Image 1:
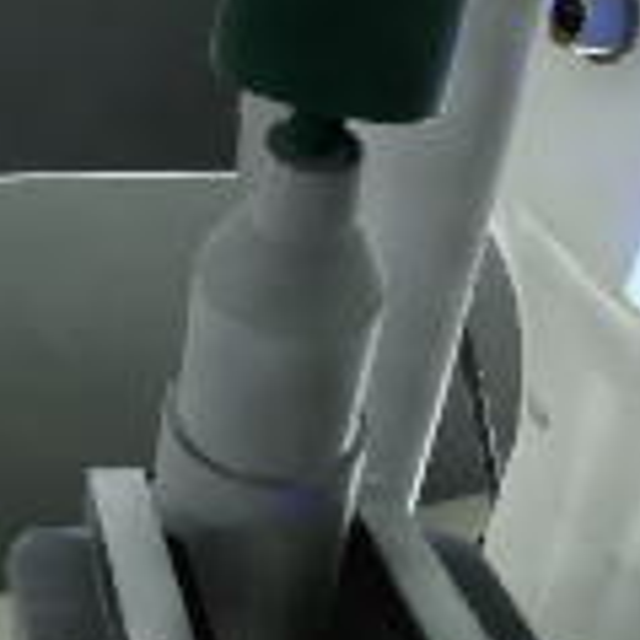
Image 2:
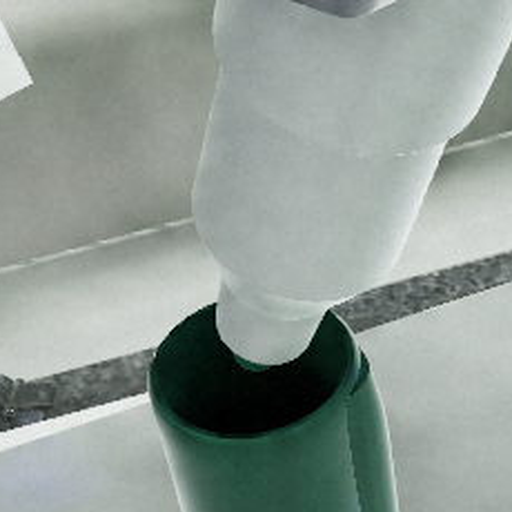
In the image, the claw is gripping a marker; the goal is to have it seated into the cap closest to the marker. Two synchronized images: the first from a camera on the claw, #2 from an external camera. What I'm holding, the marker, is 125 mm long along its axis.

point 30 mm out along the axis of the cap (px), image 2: [187, 7]
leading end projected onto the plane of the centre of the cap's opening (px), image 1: [324, 86]
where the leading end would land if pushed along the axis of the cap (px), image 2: [253, 365]
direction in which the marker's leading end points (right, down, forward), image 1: [0.04, -0.64, -0.77]
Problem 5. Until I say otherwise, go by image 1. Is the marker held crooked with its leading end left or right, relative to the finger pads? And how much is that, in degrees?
left, 1 degree
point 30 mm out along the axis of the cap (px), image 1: [241, 481]
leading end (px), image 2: [252, 360]
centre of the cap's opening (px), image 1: [325, 86]
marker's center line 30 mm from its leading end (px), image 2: [352, 52]
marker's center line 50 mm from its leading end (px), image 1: [242, 577]
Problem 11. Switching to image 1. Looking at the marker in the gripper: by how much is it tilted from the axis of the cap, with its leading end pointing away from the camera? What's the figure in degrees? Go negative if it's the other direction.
-20
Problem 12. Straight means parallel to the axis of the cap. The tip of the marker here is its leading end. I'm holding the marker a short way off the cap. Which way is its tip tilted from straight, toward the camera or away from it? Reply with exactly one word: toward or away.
toward
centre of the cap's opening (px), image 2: [251, 364]
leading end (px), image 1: [322, 94]
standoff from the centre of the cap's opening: 0.6 mm
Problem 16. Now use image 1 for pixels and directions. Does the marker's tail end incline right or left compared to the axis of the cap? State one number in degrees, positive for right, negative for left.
+2
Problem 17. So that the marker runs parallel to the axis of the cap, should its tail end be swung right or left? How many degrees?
left, 2 degrees
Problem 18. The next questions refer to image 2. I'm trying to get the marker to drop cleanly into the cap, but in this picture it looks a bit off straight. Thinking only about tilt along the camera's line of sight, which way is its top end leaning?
Toward the camera
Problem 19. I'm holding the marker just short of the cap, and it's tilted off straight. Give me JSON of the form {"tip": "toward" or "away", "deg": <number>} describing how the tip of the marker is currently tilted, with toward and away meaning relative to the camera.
{"tip": "away", "deg": 11}
